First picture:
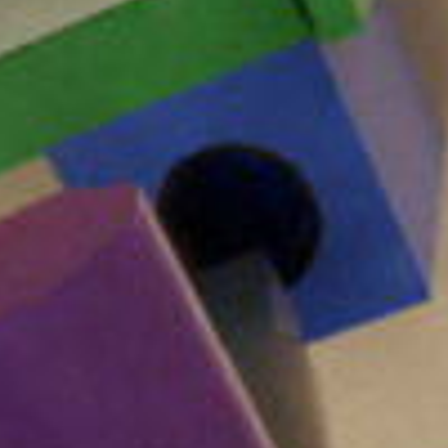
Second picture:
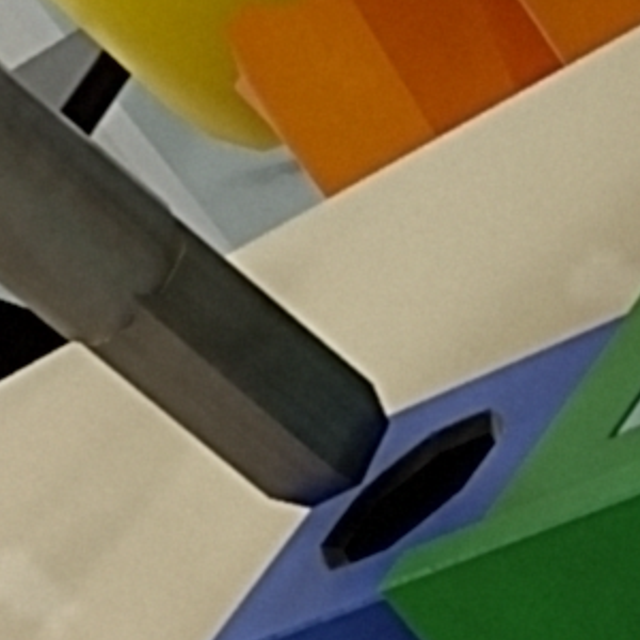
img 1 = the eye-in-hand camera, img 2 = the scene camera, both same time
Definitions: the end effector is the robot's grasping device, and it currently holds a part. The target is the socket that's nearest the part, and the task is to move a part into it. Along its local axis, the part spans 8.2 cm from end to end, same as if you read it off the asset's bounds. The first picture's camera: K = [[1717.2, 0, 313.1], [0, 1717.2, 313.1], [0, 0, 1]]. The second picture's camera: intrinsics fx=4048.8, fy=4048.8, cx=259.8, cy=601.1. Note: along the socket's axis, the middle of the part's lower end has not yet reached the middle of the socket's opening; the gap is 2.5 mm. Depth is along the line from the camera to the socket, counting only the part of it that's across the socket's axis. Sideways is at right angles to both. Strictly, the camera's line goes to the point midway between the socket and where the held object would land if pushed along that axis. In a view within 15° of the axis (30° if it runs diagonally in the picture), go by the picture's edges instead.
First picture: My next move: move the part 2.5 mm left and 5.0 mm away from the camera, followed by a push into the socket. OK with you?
Not yet. That move goes the wrong way. Swing the part's rear end 9° left and 5° away from the camera, pivoting on its leading end. Shift the part 2.5 mm left and 5.0 mm towards the camera. Then slide it straight in.
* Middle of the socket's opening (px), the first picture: [237, 223]
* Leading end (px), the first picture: [240, 288]
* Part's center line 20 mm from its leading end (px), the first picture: [249, 377]
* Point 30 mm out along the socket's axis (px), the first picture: [182, 360]
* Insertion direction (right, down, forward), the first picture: [0.10, -0.40, 0.91]
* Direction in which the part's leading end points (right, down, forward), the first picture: [-0.07, -0.38, 0.92]
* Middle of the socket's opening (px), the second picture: [411, 489]
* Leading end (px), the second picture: [352, 467]
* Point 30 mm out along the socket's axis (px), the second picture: [133, 159]
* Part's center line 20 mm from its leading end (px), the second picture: [140, 290]
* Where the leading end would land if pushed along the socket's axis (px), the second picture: [374, 493]
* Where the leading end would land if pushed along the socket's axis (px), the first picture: [244, 278]
